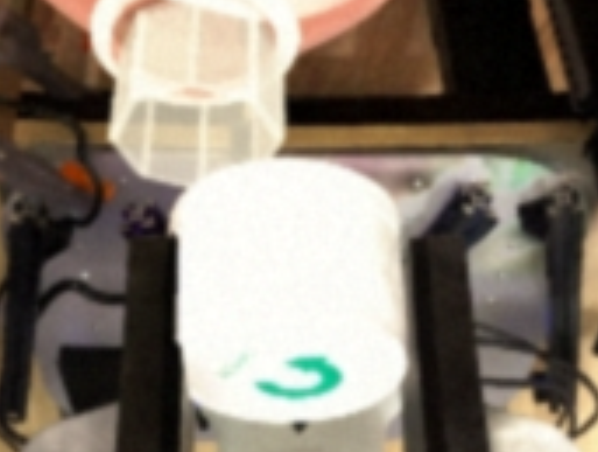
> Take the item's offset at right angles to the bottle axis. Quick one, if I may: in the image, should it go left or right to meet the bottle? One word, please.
left
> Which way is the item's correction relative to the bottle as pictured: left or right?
Left
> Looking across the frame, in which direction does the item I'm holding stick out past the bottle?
To the right.
